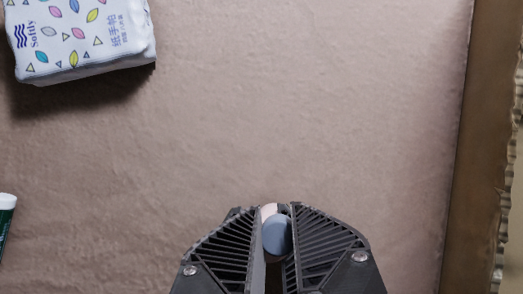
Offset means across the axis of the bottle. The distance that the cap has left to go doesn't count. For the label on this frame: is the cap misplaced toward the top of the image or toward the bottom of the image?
Top
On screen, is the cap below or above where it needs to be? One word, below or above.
above
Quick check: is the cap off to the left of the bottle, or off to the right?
It's off to the right.
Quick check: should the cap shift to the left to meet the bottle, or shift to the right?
It should shift to the left.
